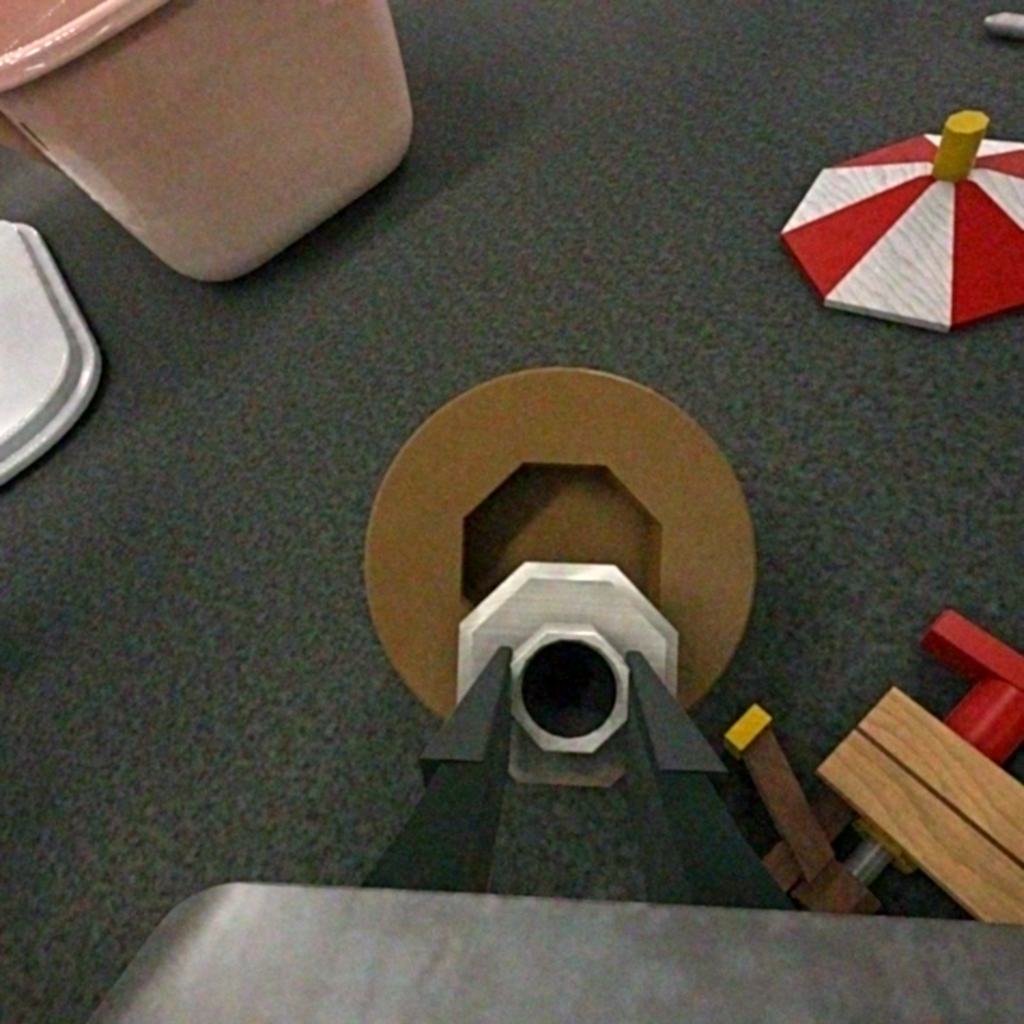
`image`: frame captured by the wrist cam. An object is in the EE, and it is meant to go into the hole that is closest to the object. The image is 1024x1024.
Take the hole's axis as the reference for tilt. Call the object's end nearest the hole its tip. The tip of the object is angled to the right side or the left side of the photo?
It is angled to the right side.

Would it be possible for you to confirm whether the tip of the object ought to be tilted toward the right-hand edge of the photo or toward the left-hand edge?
It ought to be tilted toward the left-hand edge.

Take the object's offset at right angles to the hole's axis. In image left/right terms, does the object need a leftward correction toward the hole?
No

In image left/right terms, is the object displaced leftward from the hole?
Yes

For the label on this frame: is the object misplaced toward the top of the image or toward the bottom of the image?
Bottom

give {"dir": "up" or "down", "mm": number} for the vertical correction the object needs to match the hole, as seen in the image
{"dir": "up", "mm": 21.7}

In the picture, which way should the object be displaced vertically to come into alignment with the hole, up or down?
Up

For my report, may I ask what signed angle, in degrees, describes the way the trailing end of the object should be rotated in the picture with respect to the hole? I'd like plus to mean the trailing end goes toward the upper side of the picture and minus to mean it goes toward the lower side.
-2.2°
